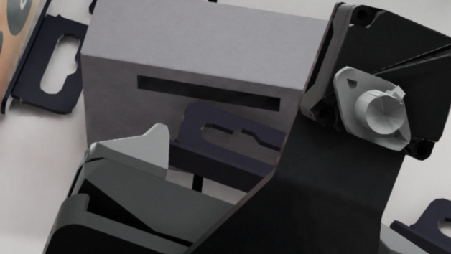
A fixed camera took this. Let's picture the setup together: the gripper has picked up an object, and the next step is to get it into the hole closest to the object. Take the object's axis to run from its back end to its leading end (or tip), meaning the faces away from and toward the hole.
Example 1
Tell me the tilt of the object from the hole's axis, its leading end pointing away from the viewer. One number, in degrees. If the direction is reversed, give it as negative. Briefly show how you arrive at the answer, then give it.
If it were straight, the object would be seen about 53° from end-on
It's seen about 46° from end-on
Its back end leans 53 - 46 = 7° toward the viewer, so its leading end points away from the viewer
So: 7
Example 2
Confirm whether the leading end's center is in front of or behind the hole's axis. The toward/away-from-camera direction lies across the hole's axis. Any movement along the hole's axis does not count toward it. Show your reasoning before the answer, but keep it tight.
Leading end at (249, 121), hole at (208, 93)
Gap along the axis ≈ 12.8 mm
Pushed straight in, it lands at (256, 89)
Its miss has a component of 14.2 px toward the viewer
Scale that way ≈ 1.95 px/mm
Offset = 14.2 / 1.95 = 7.3 mm
So: In front
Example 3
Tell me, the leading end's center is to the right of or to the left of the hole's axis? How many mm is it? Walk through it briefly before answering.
Leading end at (249, 121), hole at (208, 93)
Gap along the axis ≈ 12.8 mm
Pushed straight in, it lands at (256, 89)
Its miss has a component of 46.6 px to the right
Scale that way ≈ 3.16 px/mm
Offset = 46.6 / 3.16 = 14.7 mm
So: Right, 14.7 mm
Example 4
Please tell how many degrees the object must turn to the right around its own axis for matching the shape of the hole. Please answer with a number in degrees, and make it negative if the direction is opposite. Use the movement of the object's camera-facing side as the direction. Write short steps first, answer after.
Across its leading end, its midline runs from (192, 101) to (306, 142)
Matched to the hole, that would run from (189, 112) to (310, 130)
So it's rolled about 16° to the right
So: -16
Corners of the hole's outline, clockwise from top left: (137, 74), (280, 98), (279, 111), (137, 88)
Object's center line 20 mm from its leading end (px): (240, 168)
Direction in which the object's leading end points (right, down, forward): [0.17, -0.70, 0.69]
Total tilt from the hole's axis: 7 deg
